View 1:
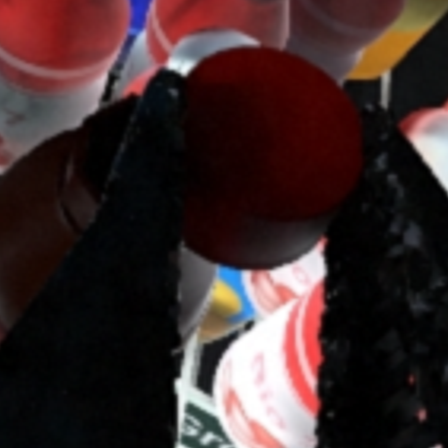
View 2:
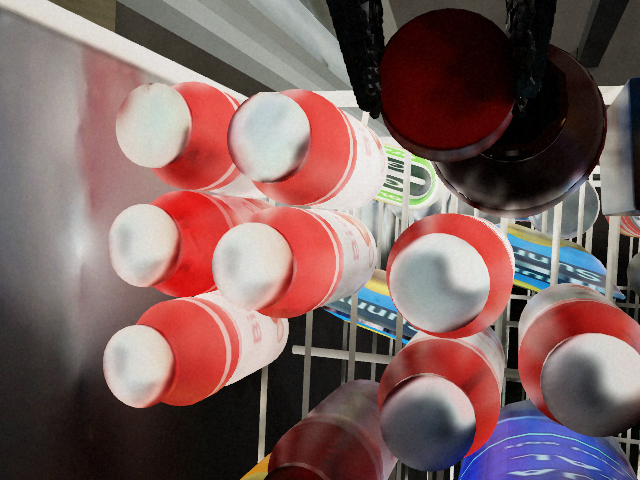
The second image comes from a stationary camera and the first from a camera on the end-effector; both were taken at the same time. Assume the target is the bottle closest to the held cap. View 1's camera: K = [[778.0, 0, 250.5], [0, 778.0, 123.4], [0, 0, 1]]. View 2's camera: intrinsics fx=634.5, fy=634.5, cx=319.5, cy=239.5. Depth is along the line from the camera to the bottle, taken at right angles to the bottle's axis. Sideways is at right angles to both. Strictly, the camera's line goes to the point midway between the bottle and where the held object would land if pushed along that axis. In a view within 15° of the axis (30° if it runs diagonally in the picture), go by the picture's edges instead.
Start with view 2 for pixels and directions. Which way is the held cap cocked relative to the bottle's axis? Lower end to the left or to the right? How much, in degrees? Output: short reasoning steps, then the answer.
Lower end at (446,94)
10 mm back along its center line: (446,85)
If it were straight, that would be at (441,84)
The difference has a component of 4.1 px to the right
At about 4.8 px/mm, that's 4.1 / 4.8 = 0.9 mm
Its top leans asin(0.9 / 10) = 5° that way, so its lower end points to the left
Final answer: left, 5°

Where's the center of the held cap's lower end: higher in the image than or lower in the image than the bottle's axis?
higher
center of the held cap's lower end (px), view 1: (243,177)
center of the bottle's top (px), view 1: (150,159)
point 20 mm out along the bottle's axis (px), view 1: (188,95)
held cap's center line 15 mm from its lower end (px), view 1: (272,128)
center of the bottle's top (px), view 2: (511,100)
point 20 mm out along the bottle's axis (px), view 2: (510,80)
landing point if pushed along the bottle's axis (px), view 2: (449,97)
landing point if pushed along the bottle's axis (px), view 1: (233,188)
